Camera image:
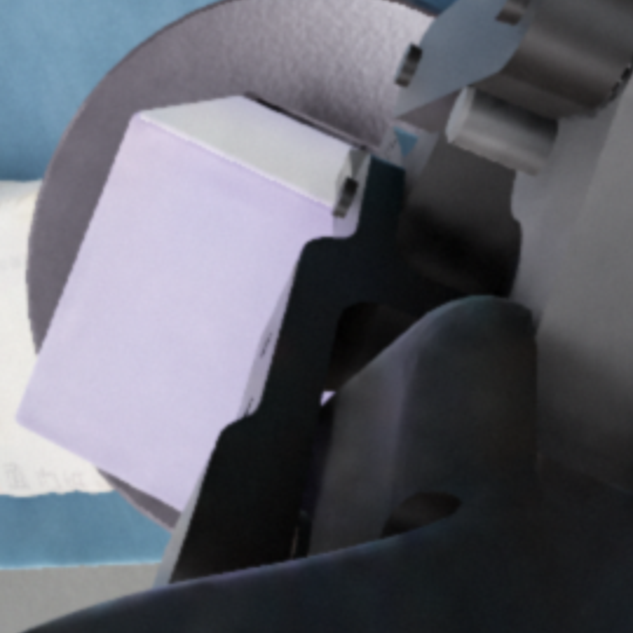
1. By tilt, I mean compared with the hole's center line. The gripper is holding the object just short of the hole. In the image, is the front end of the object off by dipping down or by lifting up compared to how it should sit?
up

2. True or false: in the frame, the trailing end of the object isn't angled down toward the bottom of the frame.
False

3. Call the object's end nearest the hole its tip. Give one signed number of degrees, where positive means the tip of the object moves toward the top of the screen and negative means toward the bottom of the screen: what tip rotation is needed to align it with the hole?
-7.8

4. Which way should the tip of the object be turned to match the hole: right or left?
Left
